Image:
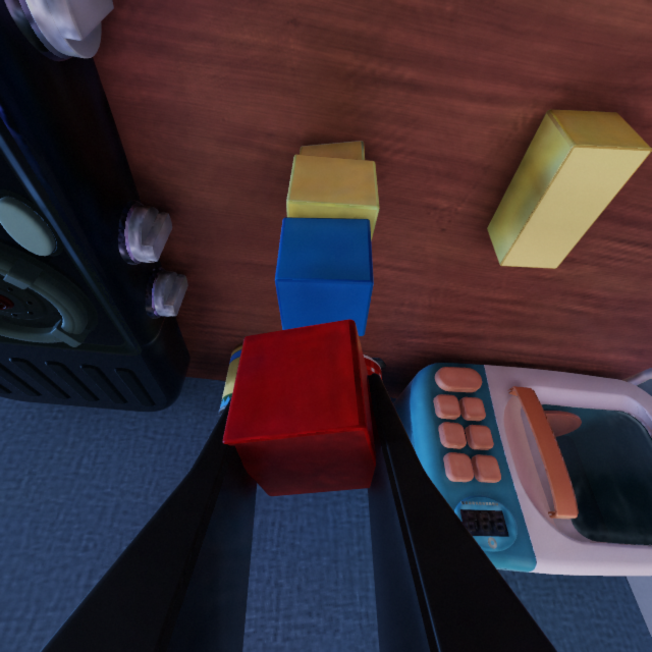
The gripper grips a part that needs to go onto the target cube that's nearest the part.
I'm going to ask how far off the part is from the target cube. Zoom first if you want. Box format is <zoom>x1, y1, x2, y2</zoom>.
<zoom>120, 180, 500, 560</zoom>
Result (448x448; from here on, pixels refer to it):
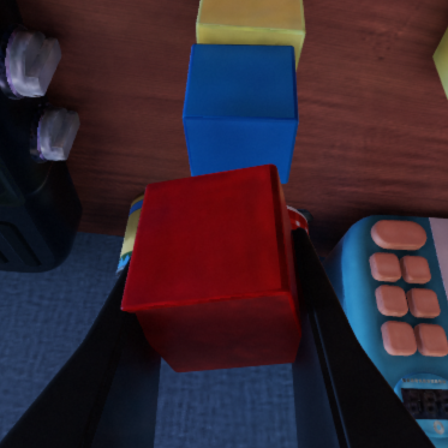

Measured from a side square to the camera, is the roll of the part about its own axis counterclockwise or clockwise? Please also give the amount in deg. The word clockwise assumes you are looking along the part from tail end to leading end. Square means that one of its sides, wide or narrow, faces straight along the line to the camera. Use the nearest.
counterclockwise, 16 deg

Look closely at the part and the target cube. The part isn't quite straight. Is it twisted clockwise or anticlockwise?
anticlockwise

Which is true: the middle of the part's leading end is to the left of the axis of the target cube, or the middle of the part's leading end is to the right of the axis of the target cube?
left

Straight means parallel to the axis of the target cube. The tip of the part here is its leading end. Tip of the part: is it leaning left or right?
Left.

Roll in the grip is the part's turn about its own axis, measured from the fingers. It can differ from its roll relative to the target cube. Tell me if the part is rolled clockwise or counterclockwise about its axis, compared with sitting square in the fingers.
counterclockwise

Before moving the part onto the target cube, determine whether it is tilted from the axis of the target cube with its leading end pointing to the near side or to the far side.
far side

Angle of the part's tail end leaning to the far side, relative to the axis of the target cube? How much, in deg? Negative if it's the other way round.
-10

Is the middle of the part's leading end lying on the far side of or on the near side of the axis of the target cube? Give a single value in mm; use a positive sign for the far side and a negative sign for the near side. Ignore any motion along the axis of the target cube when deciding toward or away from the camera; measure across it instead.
-3

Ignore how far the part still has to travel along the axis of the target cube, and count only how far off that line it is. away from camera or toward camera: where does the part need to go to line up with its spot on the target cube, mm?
away from camera, 3 mm
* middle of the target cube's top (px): [240, 154]
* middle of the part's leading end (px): [225, 215]
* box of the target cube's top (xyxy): [180, 116, 300, 185]
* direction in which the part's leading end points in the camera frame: [0.00, -0.71, 0.71]
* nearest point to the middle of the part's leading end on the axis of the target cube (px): [236, 222]
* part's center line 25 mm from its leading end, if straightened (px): [218, 324]
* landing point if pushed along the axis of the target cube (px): [230, 146]
